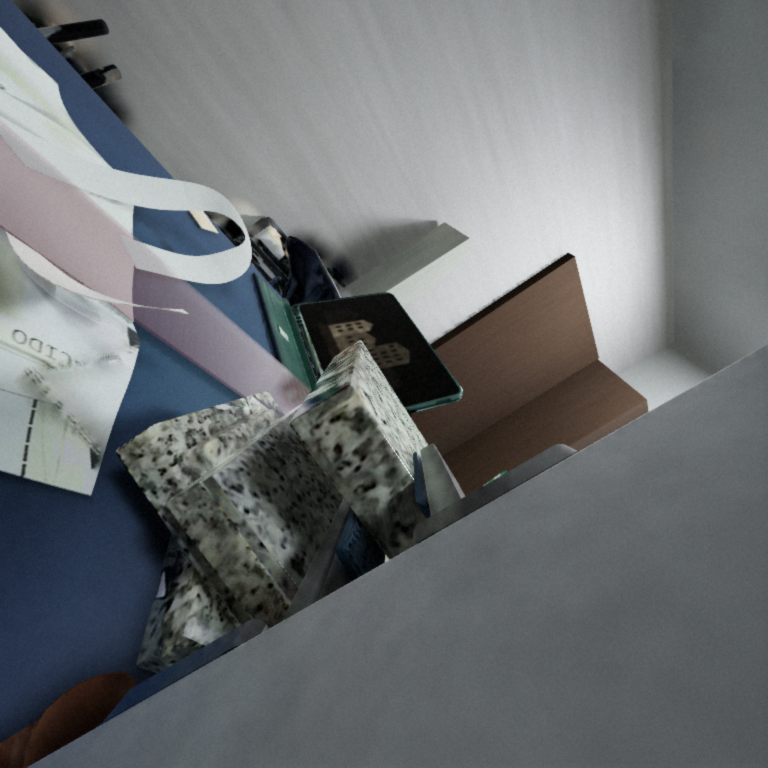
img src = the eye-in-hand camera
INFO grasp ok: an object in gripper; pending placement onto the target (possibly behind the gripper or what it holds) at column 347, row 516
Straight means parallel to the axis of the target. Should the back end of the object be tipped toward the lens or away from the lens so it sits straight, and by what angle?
Toward the lens, 4°

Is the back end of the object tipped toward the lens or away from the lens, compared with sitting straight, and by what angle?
Away from the lens, 4°

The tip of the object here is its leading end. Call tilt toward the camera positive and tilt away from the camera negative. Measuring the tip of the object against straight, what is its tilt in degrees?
+4°

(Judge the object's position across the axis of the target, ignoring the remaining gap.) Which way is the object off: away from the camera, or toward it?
toward

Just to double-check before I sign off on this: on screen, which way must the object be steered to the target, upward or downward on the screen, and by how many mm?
Downward, 8.2 mm

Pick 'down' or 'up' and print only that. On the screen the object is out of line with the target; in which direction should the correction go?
down
